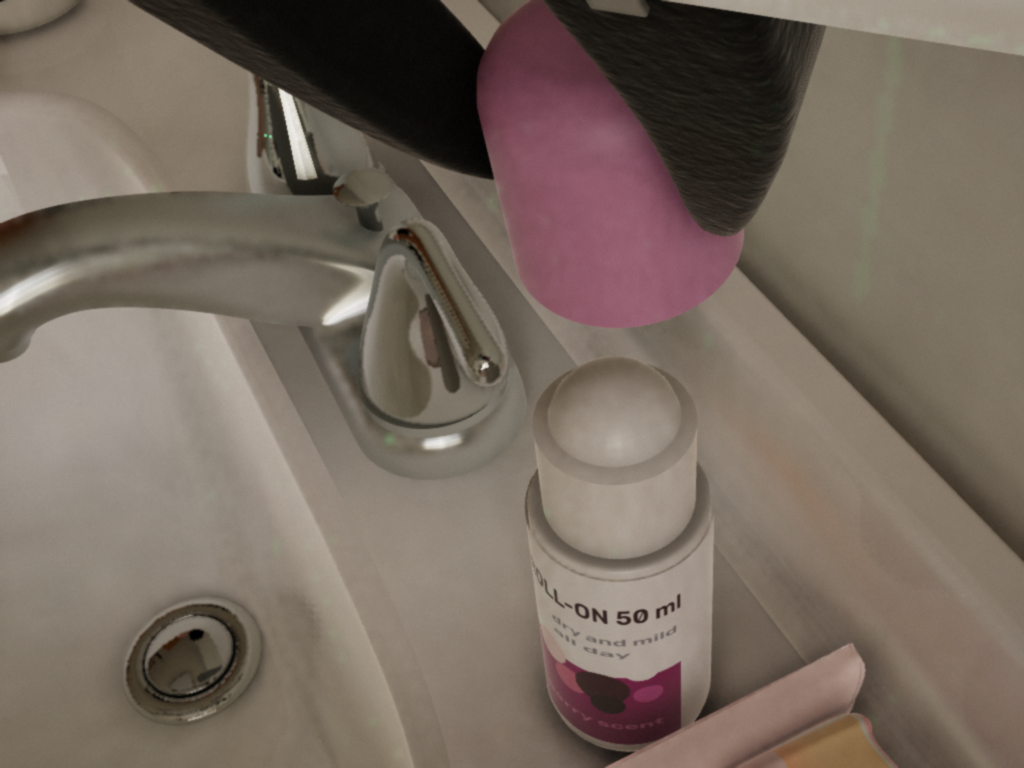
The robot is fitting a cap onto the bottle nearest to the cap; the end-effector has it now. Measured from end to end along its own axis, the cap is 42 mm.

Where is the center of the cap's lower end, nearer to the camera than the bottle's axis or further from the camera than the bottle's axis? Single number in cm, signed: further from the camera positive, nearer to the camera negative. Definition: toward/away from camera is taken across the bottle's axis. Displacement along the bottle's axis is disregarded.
0.1
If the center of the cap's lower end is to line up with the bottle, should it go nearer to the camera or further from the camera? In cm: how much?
Nearer, 0.1 cm
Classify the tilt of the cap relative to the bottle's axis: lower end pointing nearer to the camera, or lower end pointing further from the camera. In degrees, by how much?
Further, 5°
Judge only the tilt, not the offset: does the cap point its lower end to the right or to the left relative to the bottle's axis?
Right
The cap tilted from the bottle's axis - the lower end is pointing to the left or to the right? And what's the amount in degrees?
Right, 5°
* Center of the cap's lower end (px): [627, 240]
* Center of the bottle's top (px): [612, 378]
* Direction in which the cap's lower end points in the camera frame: [0.18, 0.60, 0.78]
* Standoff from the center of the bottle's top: 3.1 cm
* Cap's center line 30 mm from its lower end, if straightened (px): [621, 81]
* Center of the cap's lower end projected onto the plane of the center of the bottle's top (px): [632, 372]
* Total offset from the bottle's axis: 0.4 cm
